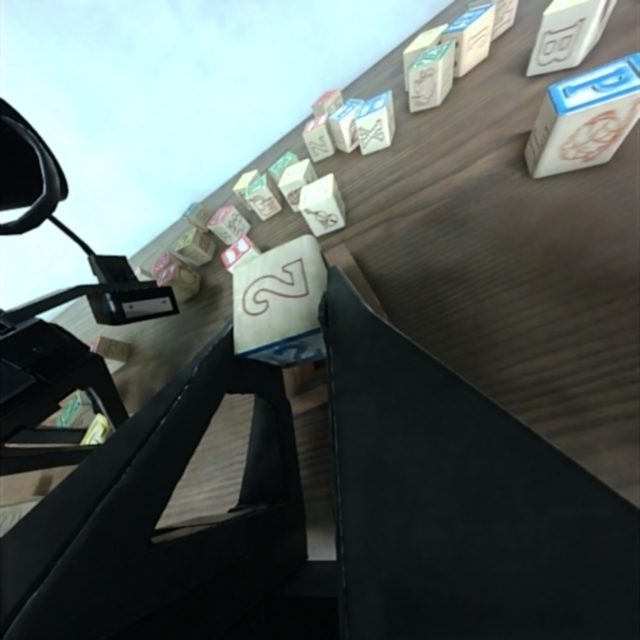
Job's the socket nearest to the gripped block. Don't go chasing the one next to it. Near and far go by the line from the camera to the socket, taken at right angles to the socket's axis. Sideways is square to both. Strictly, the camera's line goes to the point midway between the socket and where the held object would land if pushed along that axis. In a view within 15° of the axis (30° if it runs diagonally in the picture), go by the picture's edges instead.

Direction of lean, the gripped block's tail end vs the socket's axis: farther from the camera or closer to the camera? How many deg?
Closer, 9 degrees

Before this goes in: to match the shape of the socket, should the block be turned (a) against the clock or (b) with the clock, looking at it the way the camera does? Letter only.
a

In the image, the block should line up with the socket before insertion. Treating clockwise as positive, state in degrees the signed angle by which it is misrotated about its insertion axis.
+8°

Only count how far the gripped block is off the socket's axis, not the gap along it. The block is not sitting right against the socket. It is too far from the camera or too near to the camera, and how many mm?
Too near to the camera, by 4.1 mm.

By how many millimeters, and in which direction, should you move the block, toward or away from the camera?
4.1 mm away from the camera

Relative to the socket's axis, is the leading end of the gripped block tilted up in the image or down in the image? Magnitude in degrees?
0 degrees

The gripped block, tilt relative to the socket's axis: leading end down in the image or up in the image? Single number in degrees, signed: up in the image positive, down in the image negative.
0
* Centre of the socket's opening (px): (321, 333)
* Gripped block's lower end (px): (312, 324)
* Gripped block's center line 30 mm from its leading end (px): (273, 290)
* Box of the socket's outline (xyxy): [288, 294, 363, 376]
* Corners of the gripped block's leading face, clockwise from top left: (277, 305), (336, 283), (355, 350), (285, 369)
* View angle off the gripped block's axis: 29 degrees
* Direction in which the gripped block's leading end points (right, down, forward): [0.33, 0.34, 0.88]
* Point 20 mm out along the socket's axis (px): (300, 314)
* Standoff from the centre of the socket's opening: 15.3 mm
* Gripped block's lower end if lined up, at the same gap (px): (306, 319)
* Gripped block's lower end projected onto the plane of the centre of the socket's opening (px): (326, 337)
